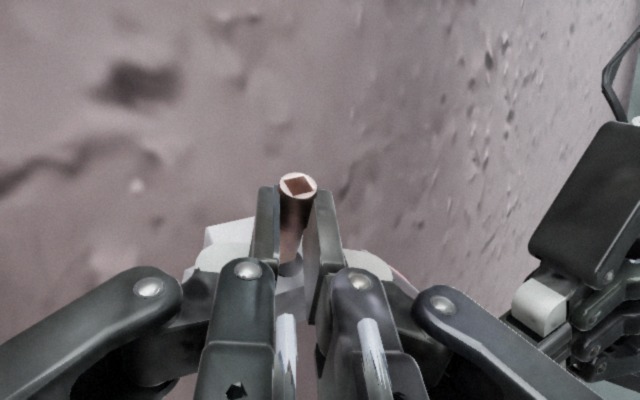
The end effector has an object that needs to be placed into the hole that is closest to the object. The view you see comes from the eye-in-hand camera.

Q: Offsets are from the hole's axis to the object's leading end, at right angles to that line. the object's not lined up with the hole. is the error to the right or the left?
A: to the left

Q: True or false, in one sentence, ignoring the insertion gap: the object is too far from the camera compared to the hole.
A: False, it is not too far from the camera.

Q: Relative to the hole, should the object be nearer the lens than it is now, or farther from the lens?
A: Farther

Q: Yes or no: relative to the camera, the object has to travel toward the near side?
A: No

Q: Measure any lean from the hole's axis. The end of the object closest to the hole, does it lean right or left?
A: It leans right.

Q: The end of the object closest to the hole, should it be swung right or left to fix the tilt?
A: It should be swung left.

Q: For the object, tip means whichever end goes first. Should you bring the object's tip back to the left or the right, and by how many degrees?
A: The left, 6°

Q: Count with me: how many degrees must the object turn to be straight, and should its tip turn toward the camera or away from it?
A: 4 degrees, away from the camera.

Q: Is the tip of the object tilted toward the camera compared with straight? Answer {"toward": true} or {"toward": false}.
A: {"toward": true}
